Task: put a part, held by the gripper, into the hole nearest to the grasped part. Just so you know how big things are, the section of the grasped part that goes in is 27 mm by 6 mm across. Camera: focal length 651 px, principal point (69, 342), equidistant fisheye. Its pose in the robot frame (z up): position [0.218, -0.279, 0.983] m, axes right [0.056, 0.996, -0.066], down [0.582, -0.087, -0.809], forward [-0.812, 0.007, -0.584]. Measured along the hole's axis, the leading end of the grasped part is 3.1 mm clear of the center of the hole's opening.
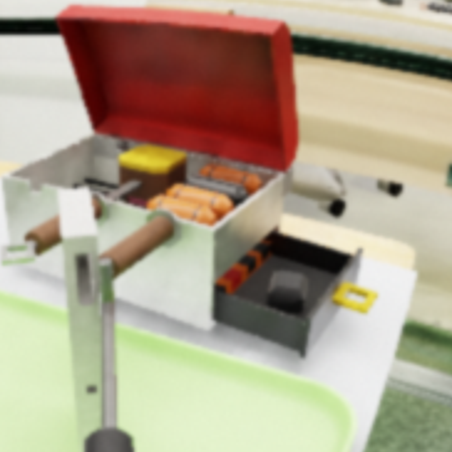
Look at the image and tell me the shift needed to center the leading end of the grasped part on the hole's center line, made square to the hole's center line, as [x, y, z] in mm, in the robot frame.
[-0.1, -10.2, -0.3]

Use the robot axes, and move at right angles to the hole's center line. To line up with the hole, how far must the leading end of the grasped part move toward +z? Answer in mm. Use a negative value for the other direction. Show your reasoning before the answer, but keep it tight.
Move to the right ≈ -10.2 mm, along [0.01, 1.00, 0.09]
Move away from the viewer ≈ -0.6 mm, along [0.00, 0.09, -1.00]
z: -10.2 × 0.09 + -0.6 × -1.0 = -0.3 mm
=> -0.3

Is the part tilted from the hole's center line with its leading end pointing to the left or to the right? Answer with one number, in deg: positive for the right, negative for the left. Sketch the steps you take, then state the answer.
Leading end at (106, 281)
50 mm back along its center line: (107, 351)
If it were straight, that would be at (118, 343)
The difference has a component of 11.6 px to the left
At about 2.46 px/mm, that's 11.6 / 2.46 = 4.7 mm
Its tail end leans asin(4.7 / 50) = 5° that way, so its leading end points to the right
=> +5

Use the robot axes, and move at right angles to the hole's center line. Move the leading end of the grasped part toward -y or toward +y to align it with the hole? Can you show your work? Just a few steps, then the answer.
Move to the right ≈ -10.2 mm, along [0.01, 1.00, 0.09]
Move away from the viewer ≈ -0.6 mm, along [0.00, 0.09, -1.00]
y: -10.2 × 1.0 + -0.6 × 0.09 = -10.3 mm
=> -y

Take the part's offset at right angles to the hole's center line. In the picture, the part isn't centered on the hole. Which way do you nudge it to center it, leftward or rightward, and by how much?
Leftward, 10.2 mm

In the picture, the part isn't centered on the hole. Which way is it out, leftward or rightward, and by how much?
Rightward, 10.2 mm

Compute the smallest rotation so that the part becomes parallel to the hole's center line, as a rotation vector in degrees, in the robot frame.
[0, -4, 5]

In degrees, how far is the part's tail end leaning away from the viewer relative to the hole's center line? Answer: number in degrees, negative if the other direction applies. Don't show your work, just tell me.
+4

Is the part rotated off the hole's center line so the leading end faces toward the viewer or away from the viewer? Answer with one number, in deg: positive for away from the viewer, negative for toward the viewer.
-4
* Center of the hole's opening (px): (84, 280)
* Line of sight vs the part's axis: 35°
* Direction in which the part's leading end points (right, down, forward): [0.04, -0.64, 0.77]
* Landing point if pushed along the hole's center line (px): (106, 278)
